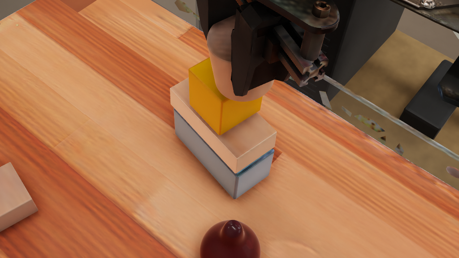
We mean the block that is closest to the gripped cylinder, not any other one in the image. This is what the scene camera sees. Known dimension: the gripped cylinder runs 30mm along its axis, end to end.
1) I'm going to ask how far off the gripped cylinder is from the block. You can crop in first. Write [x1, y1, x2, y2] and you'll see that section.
[120, 0, 330, 210]
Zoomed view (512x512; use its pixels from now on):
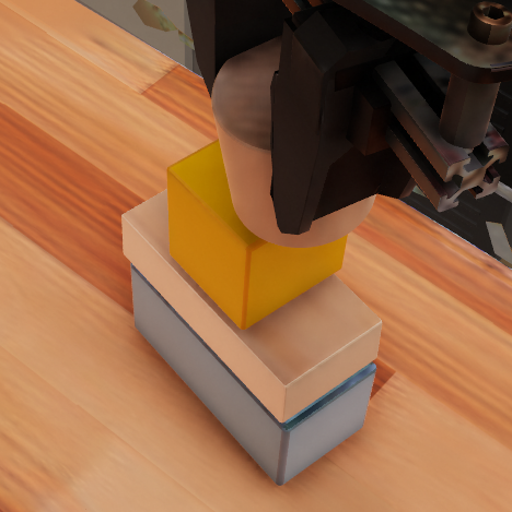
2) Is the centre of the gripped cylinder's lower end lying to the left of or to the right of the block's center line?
right
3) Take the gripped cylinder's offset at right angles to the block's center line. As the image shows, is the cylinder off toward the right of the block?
Yes
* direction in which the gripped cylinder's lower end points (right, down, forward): [0.10, 0.51, 0.85]
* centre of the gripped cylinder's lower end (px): (304, 189)
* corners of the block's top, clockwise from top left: (163, 165), (273, 105), (359, 184), (248, 251)
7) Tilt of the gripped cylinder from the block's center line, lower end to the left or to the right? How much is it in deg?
right, 8°
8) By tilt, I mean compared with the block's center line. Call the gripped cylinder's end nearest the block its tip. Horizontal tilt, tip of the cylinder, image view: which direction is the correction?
Left
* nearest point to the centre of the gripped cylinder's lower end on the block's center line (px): (262, 157)
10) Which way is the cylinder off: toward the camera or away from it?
Toward the camera, 8 mm.
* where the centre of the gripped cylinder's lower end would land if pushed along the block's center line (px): (302, 206)
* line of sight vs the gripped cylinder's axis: 37°
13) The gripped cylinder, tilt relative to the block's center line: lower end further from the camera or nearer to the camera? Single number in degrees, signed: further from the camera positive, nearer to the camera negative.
5
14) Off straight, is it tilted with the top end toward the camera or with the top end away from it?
Top toward
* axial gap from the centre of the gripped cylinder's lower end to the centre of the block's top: 5 mm
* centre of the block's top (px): (261, 175)
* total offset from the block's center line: 12 mm
